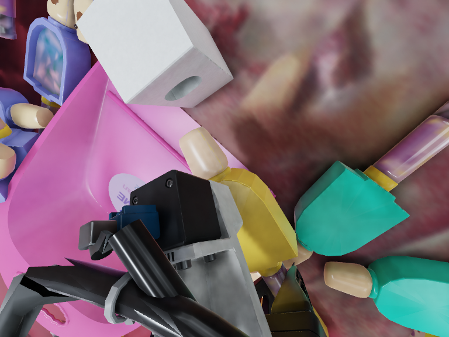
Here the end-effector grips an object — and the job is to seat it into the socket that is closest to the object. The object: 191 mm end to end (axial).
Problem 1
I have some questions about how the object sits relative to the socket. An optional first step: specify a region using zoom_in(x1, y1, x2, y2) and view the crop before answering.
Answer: zoom_in(40, 20, 280, 260)
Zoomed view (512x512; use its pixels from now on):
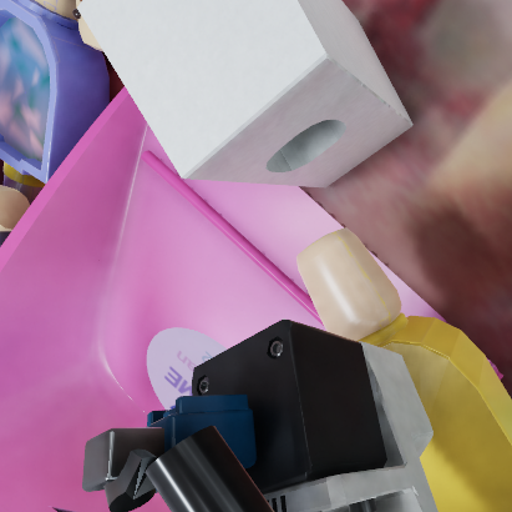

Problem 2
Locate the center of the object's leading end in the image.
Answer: (320, 239)

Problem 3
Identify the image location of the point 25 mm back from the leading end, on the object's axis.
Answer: (358, 303)

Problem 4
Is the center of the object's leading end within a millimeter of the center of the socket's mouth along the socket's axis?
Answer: no

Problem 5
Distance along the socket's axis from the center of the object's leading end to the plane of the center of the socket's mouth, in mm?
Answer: 26.8 mm

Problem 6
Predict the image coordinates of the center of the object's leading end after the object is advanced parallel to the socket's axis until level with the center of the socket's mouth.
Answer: (278, 168)

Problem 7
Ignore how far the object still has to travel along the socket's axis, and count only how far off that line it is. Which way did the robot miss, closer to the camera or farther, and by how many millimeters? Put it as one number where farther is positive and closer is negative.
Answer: +3.4 mm

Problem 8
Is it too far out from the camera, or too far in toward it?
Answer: Too far out from the camera, 3.4 mm.

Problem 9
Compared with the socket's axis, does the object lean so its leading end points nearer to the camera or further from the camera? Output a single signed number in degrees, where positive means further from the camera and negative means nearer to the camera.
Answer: -1

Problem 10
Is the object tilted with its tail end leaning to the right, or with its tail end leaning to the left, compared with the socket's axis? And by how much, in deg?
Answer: 1° right

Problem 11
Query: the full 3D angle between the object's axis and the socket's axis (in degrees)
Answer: 1
